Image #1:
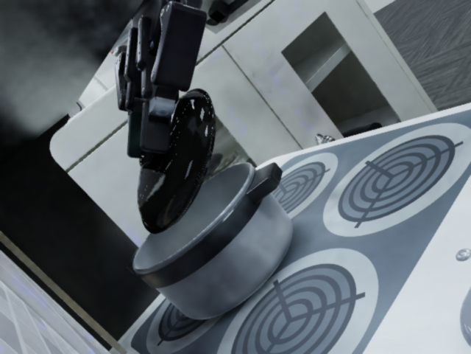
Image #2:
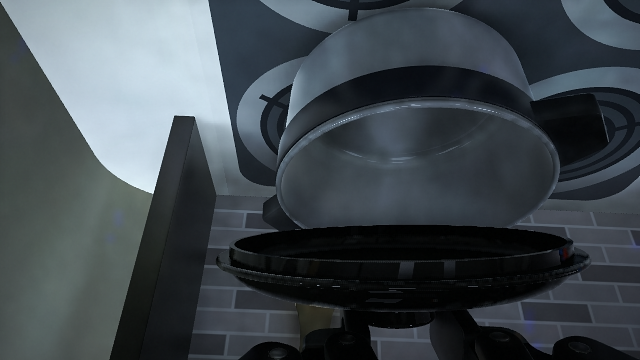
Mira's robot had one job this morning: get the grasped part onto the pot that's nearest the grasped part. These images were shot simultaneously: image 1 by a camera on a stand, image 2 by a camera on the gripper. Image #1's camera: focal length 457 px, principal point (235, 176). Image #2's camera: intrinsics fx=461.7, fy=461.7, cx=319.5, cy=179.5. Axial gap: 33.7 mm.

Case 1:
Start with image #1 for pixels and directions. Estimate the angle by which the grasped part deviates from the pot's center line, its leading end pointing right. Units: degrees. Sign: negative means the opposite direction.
28
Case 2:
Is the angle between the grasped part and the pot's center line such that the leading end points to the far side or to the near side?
far side
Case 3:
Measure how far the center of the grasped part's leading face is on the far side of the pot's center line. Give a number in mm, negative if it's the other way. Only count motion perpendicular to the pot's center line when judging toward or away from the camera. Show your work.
Image #1: leading end at (178, 161), pot at (191, 212)
Image #2: leading end at (391, 237), pot at (411, 196)
Let g be the gap along the axis, d the offset away from image #1's camera, and s the offset to the right in image #1
s ≈ 19.8 mm
In image #1 it looks 38.2 mm out along the axis: 0.97 g + 0.24 d - 0.01 s = 38.2
In image #2 it looks -8.2 mm across the axis (right is positive): -0.82 d + 0.57 s = -8.2
Solving: g = 33.7 mm, d = 23.8 mm
Final answer: 23.8
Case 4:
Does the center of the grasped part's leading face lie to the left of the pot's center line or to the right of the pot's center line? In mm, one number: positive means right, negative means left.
19.8
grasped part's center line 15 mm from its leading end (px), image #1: (162, 155)
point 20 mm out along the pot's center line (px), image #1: (174, 194)
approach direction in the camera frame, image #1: [0.63, 0.74, 0.24]
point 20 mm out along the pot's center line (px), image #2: (415, 237)
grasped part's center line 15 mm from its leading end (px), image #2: (392, 279)
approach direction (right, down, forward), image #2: [0.03, -0.84, 0.55]
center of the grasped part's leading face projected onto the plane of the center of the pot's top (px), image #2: (386, 160)
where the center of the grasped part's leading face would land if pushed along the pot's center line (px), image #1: (204, 191)
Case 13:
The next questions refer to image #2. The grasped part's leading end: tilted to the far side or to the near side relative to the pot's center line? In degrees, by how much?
near side, 32 degrees
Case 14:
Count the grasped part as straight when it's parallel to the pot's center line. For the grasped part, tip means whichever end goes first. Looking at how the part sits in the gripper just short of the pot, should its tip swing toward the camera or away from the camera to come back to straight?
Its tip should swing 32° away from the camera.
